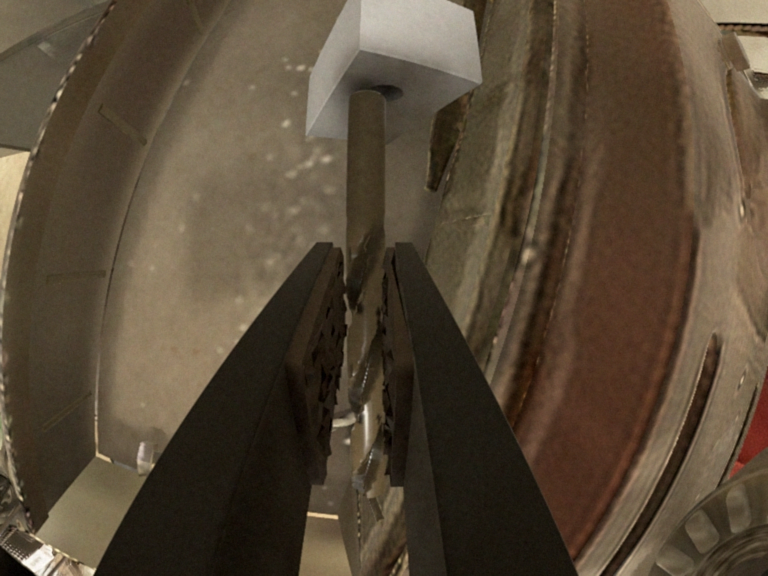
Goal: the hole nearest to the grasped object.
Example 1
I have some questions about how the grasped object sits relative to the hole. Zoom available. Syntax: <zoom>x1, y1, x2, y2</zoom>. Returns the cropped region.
<zoom>280, 40, 460, 220</zoom>
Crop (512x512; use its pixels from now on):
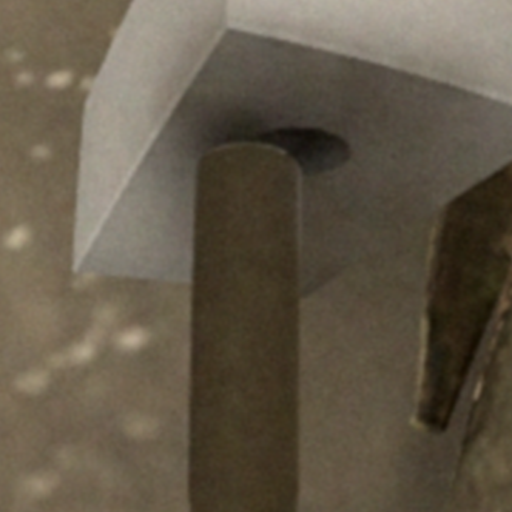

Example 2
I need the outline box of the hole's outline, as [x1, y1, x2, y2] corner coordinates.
[242, 126, 351, 175]

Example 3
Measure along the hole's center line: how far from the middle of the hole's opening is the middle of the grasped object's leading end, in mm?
2.5 mm

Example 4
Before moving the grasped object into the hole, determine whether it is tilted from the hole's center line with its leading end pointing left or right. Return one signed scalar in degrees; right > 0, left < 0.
0

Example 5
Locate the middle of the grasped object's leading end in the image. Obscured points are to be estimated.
(247, 163)

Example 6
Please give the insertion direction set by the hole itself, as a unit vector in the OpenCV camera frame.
[0.00, -1.00, -0.09]

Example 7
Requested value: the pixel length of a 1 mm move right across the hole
9.9

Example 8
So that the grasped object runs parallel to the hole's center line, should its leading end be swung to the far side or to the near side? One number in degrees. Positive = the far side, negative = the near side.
-1

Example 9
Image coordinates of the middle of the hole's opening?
(297, 152)

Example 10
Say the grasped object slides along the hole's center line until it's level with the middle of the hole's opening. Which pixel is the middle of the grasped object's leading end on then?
(247, 142)

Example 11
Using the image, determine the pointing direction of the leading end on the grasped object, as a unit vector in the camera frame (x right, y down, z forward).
[0.00, -1.00, -0.07]

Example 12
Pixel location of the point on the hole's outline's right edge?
(351, 153)

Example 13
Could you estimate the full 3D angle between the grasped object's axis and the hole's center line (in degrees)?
1°
